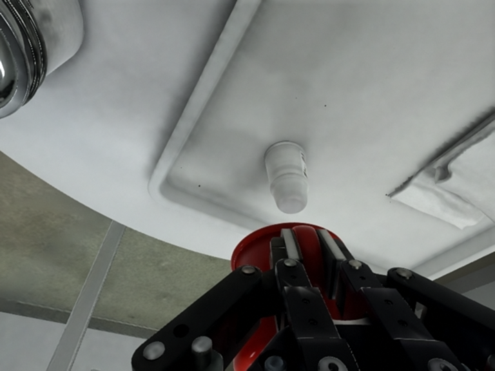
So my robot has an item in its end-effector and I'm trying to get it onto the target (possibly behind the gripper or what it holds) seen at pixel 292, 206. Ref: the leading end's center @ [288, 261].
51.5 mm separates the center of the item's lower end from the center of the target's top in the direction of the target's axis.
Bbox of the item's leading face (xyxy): [231, 220, 346, 293]
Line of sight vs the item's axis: 52.6 degrees
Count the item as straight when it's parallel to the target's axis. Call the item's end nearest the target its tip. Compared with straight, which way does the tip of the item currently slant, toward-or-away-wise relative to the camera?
Away from the camera
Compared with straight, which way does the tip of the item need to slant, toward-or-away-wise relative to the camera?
Toward the camera
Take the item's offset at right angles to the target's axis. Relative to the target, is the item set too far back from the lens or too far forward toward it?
Too far back from the lens, 7 mm.
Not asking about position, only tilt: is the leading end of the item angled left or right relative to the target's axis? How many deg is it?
0.9 degrees left
